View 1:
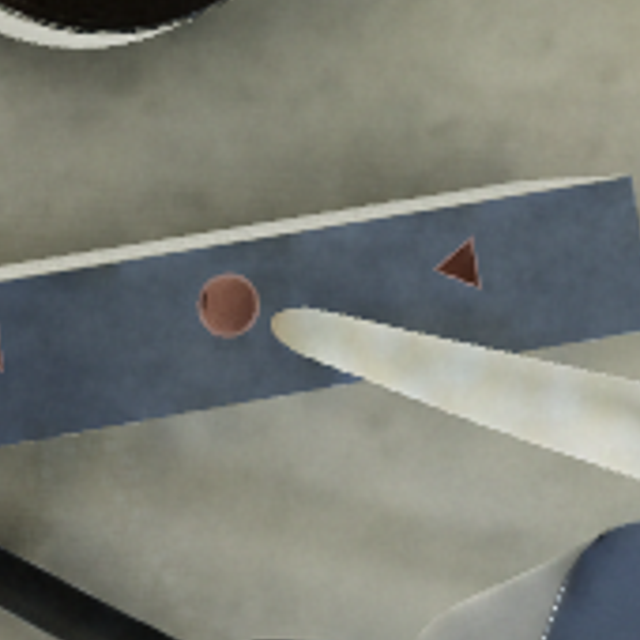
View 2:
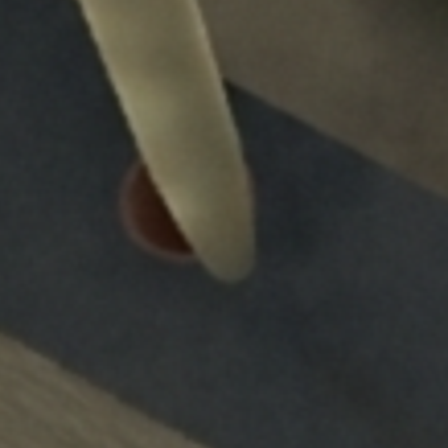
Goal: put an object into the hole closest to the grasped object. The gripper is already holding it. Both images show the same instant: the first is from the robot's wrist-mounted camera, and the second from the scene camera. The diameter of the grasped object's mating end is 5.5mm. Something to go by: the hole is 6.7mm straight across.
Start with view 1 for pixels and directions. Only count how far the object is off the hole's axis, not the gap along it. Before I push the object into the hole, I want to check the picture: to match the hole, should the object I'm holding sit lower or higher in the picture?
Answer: higher
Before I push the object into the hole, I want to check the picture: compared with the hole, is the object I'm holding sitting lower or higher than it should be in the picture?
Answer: lower
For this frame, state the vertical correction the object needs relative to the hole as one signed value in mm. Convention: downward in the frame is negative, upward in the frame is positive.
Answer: +2 mm
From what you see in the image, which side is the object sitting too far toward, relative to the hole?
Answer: The right
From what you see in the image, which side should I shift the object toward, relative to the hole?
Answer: The left
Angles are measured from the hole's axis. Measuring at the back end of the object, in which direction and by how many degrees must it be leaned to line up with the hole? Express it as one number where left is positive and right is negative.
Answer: -1.7°
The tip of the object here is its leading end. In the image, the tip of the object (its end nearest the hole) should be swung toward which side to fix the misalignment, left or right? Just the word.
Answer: left
